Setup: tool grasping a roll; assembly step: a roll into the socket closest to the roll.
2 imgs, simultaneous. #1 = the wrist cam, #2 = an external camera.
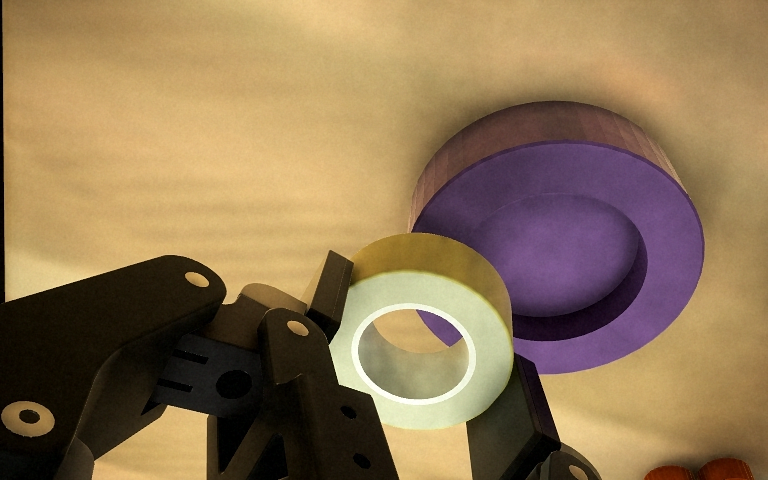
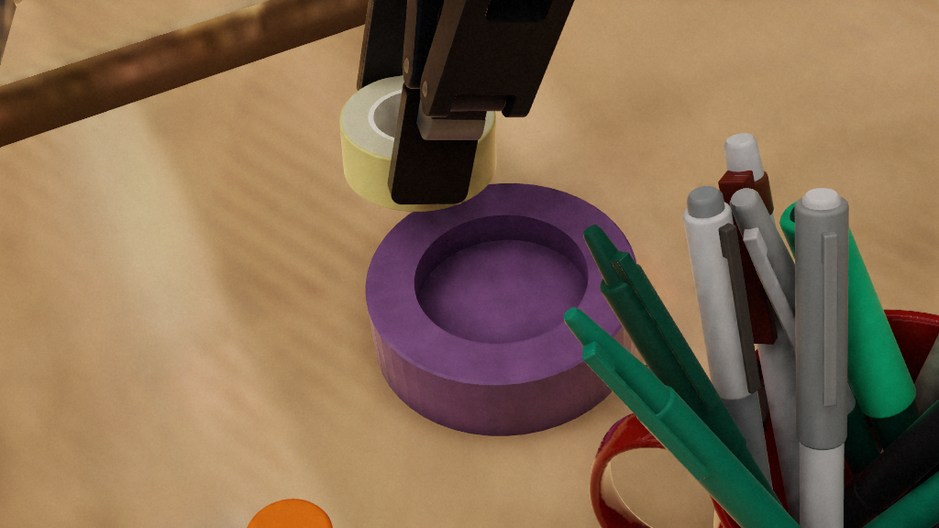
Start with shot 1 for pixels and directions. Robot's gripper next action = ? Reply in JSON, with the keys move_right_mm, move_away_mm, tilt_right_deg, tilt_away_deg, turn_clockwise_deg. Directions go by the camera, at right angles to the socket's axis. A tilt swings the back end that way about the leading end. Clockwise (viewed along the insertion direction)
{"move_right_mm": 34.3, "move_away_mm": 6.3, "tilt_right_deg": 2, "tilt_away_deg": 7, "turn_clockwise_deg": 0}
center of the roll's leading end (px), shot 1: [420, 311]
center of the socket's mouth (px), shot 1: [550, 272]
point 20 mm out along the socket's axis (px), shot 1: [559, 321]
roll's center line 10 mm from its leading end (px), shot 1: [416, 335]
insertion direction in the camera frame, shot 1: [0.08, -0.57, 0.82]
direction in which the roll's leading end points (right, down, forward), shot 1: [0.14, -0.46, 0.88]
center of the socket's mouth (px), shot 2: [500, 277]
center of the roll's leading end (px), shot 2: [420, 165]
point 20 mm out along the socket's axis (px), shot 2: [496, 229]
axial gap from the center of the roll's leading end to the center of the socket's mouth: 21 mm
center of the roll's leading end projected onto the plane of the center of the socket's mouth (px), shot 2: [427, 215]
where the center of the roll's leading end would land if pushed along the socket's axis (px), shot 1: [423, 262]
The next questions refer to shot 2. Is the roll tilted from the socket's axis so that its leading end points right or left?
left
